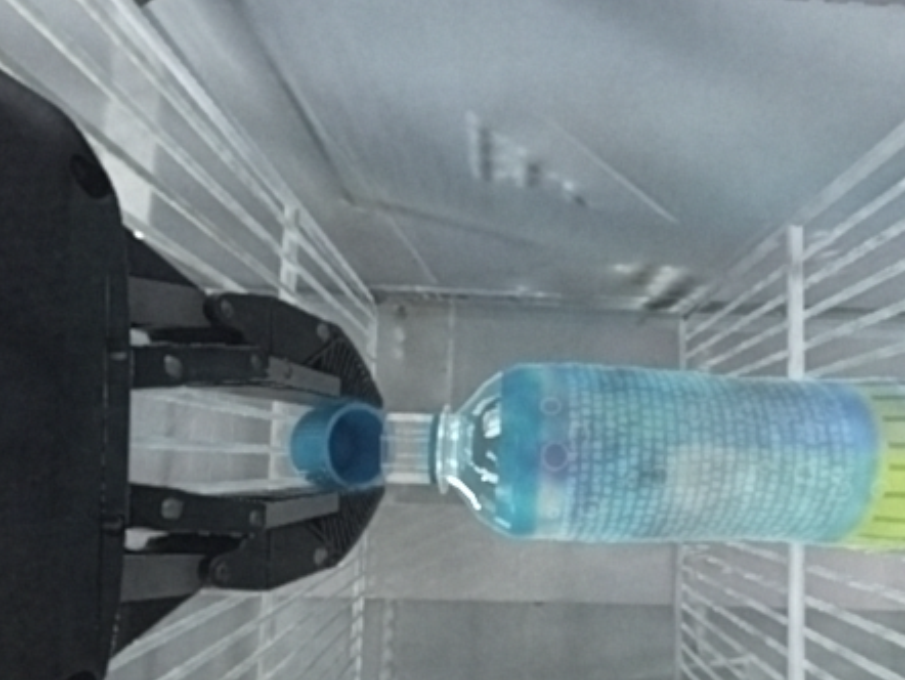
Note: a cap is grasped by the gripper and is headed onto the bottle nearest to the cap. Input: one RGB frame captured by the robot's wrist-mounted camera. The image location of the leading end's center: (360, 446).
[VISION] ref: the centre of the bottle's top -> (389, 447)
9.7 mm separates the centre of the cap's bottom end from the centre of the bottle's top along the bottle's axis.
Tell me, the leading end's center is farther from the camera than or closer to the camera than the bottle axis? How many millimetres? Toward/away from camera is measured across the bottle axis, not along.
Can't tell exactly from this view: somewhere between 15.0 mm closer and 1.0 mm closer. A closer look or another angle would help.
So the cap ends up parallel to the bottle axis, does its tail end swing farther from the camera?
no
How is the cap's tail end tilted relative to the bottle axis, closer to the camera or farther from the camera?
farther
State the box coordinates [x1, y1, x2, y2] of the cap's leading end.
[322, 403, 392, 489]
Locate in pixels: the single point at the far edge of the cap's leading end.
(392, 447)
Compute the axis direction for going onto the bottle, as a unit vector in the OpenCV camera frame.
[1.00, 0.04, 0.04]
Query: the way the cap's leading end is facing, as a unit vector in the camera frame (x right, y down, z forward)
[0.87, 0.00, -0.50]
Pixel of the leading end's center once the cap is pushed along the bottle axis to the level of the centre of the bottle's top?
(387, 447)
